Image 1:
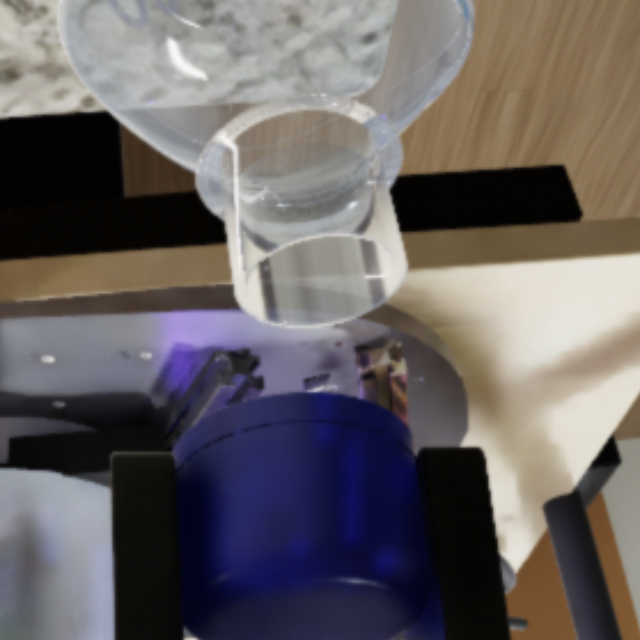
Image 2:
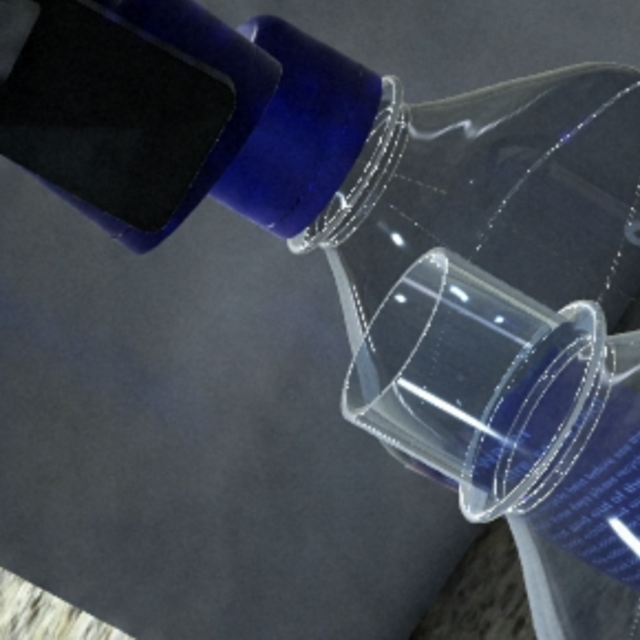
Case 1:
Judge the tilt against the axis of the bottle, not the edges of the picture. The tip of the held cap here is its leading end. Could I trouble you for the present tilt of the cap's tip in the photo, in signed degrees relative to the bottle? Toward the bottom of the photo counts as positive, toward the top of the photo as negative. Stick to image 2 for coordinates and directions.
+7°

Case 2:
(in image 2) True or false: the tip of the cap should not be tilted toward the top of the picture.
False

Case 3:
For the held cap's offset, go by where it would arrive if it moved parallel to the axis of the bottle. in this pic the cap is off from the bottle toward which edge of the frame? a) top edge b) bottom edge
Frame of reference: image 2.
a

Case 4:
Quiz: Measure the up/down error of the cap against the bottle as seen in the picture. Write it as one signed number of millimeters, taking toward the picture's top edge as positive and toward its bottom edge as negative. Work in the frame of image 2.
+7.4 mm

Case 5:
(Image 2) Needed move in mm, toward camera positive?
8.0 mm

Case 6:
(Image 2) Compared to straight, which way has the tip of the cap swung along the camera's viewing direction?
Toward the camera
